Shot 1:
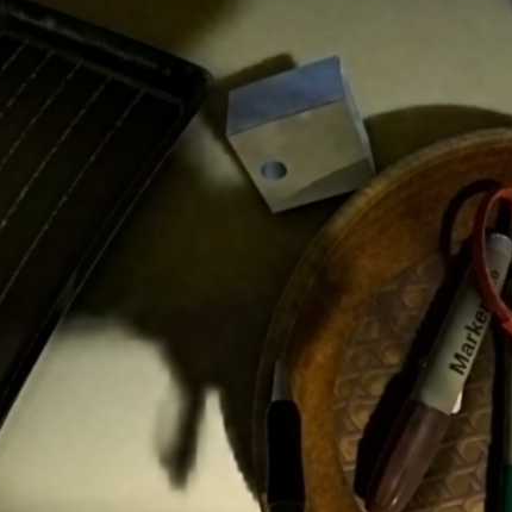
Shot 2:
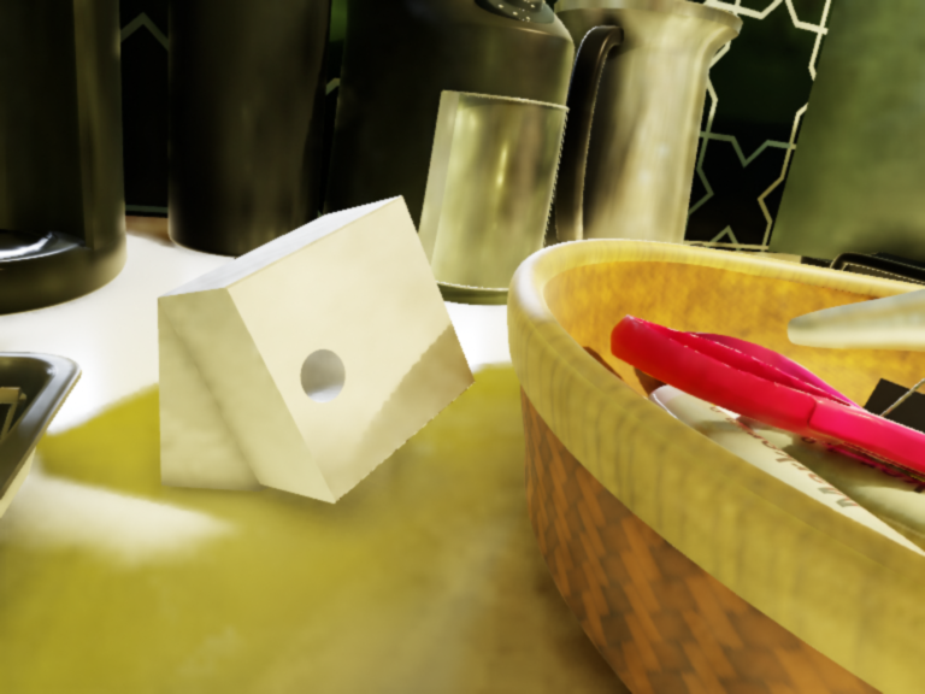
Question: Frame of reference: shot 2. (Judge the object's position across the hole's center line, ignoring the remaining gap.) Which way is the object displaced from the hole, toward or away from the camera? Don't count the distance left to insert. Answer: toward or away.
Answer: toward

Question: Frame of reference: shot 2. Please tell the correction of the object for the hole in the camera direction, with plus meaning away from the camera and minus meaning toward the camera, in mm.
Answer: +0.8 mm

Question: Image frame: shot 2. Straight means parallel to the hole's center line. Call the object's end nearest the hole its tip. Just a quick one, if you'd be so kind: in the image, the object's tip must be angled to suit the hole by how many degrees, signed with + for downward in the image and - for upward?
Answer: -3°

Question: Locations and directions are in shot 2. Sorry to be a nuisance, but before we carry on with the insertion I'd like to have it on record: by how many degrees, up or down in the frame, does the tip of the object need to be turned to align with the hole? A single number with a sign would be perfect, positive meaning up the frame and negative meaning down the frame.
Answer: +3°

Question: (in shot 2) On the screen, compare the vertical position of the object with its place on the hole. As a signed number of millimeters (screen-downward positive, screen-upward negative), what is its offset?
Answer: -7.2 mm

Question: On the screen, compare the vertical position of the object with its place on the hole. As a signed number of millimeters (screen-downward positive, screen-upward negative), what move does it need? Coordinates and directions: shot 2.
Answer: +7.2 mm
